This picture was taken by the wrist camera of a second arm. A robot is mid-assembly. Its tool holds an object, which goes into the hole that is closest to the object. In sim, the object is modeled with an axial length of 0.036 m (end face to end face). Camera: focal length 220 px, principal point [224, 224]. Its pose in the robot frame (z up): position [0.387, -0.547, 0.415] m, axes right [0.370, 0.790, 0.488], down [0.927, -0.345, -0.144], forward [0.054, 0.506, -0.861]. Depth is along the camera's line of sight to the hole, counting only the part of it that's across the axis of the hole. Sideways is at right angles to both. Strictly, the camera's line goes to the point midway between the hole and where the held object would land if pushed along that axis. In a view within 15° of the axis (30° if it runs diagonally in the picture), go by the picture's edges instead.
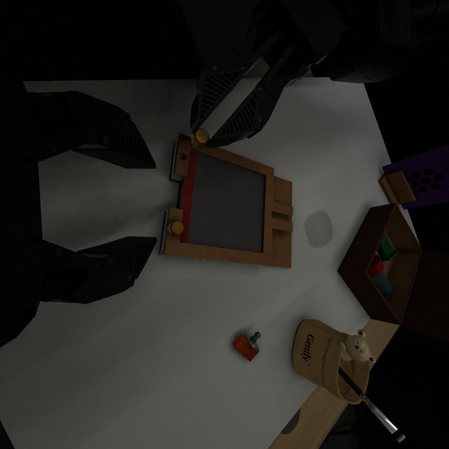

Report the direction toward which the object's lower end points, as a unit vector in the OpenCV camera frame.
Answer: [-0.41, 0.03, 0.91]
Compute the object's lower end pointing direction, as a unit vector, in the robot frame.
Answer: [-0.08, 0.12, -0.99]
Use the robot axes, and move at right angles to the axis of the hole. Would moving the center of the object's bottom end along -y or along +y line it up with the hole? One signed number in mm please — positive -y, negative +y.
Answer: 1
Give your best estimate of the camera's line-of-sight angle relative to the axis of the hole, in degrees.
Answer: 31°
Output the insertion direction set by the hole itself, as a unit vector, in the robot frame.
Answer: [0.00, 0.00, -1.00]
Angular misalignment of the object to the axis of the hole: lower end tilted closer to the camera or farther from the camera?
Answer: Farther
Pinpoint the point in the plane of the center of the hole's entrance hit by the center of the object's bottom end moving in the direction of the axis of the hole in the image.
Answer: [184, 157]
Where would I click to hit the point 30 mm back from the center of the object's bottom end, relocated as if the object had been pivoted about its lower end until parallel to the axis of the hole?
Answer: [202, 135]
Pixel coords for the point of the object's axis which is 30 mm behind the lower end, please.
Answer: [200, 138]
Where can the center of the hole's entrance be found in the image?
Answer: [183, 156]
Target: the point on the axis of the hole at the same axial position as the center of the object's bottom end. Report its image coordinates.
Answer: [190, 148]
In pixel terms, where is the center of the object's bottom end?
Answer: [191, 149]
